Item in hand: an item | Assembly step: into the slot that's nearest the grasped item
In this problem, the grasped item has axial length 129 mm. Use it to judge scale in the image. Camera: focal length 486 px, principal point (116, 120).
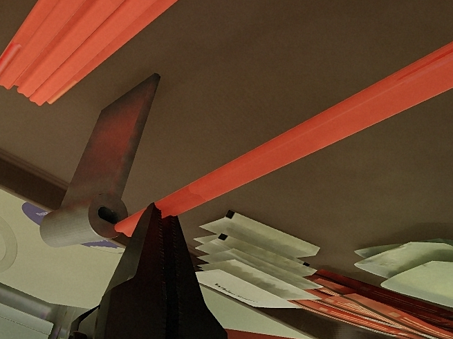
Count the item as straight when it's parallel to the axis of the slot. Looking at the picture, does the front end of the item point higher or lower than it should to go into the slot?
lower
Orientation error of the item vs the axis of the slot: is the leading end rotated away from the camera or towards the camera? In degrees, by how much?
0°
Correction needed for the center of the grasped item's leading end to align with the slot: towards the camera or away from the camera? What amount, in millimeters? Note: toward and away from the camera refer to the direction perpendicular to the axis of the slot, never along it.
towards, 3 mm
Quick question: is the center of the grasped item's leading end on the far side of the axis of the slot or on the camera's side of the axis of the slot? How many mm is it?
far side, 3 mm
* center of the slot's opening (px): (108, 215)
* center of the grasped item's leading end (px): (123, 230)
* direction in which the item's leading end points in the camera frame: [-0.42, 0.40, 0.82]
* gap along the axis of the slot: 2 mm
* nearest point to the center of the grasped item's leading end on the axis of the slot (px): (111, 214)
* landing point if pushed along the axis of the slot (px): (120, 230)
